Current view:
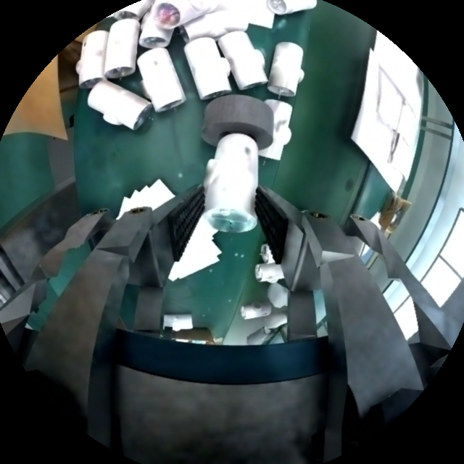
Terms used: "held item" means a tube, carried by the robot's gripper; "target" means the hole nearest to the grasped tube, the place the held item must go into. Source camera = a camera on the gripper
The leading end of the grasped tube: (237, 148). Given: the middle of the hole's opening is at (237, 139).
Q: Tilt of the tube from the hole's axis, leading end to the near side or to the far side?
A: Far side

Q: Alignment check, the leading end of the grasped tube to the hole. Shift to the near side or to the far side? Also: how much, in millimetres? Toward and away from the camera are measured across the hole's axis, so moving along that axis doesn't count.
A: Unclear from this view: somewhere between 0.0 mm and 13.0 mm to the far side. I'd look again from closer, or from another side.

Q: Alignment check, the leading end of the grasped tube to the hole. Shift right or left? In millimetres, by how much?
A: 1.9 mm left

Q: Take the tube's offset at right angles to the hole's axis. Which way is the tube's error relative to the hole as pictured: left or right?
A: Right
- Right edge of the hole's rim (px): (256, 141)
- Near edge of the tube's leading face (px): (239, 132)
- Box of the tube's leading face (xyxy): [218, 132, 257, 161]
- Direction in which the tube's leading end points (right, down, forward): [0.10, -0.92, 0.38]
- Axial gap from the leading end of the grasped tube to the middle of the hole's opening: 14.5 mm
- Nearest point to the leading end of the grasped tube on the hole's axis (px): (235, 150)
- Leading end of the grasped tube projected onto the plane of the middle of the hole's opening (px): (239, 136)
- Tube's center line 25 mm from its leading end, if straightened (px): (235, 169)
